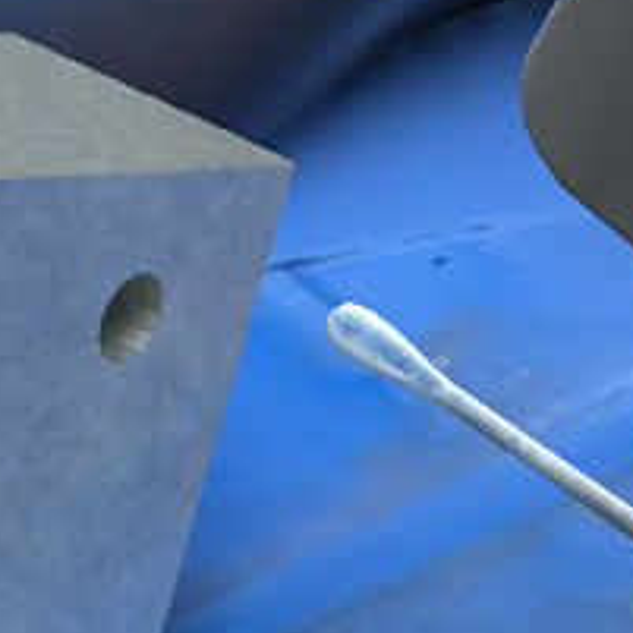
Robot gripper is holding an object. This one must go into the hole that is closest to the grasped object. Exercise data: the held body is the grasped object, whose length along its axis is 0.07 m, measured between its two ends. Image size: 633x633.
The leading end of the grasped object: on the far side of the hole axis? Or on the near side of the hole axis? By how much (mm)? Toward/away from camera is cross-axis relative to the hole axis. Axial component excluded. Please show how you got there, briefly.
Leading end at [335, 317], hole at [131, 317]
Gap along the axis ≈ 25.0 mm
Pushed straight in, it lands at [128, 218]
Its miss has a component of 45.7 px to the near side
Scale that way ≈ 6.11 px/mm
Offset = 45.7 / 6.11 = 7.5 mm
=> near side, 7.5 mm

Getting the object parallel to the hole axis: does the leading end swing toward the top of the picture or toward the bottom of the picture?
down

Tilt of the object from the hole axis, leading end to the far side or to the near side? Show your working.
If it were straight, the object would be seen about 58° from end-on
It's seen about 50° from end-on
Its back end leans 58 - 50 = 8° to the near side, so its leading end points to the far side
=> far side

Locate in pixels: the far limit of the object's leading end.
[348, 323]

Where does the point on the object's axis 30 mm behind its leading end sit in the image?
[556, 469]

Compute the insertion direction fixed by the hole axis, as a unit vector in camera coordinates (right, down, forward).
[-0.74, -0.38, 0.56]

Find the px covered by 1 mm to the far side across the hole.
6.0

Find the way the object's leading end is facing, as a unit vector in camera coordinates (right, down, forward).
[-0.60, -0.45, 0.67]
